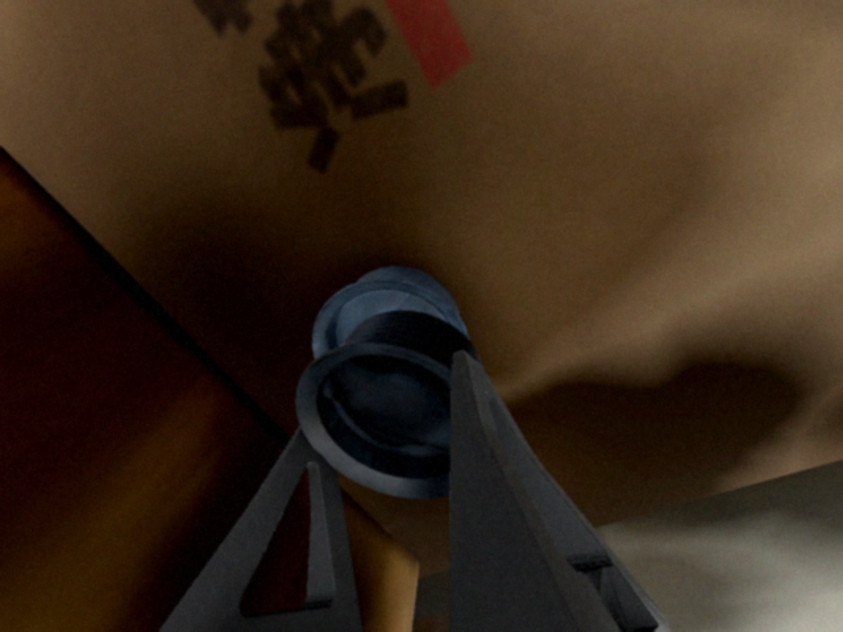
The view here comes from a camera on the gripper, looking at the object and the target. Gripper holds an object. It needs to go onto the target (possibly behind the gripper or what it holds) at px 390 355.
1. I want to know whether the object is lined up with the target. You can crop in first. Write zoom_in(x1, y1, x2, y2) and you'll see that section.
zoom_in(230, 140, 580, 490)
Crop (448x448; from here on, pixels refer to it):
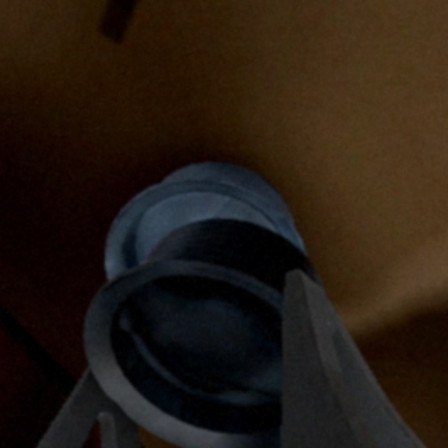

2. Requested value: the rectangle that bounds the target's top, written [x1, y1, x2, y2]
[104, 178, 309, 355]

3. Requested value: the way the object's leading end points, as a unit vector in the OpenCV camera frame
[0.22, -0.46, 0.86]

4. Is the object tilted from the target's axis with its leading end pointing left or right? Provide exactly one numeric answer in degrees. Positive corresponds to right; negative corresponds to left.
7

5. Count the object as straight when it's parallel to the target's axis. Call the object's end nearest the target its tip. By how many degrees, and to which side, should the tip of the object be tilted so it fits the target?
7° to the left

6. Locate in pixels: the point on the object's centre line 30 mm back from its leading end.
(210, 359)

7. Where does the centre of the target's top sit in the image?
(204, 276)

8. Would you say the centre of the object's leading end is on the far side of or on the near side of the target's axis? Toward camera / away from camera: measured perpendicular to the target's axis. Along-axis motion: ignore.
Far side

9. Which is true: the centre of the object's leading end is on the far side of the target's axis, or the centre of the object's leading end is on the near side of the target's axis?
Far side

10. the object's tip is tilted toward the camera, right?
yes

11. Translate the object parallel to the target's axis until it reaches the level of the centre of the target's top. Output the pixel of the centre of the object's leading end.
(236, 290)

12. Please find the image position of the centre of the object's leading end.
(234, 298)

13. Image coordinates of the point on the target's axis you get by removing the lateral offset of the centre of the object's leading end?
(202, 284)

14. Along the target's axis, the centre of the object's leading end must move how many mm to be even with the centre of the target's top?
5 mm
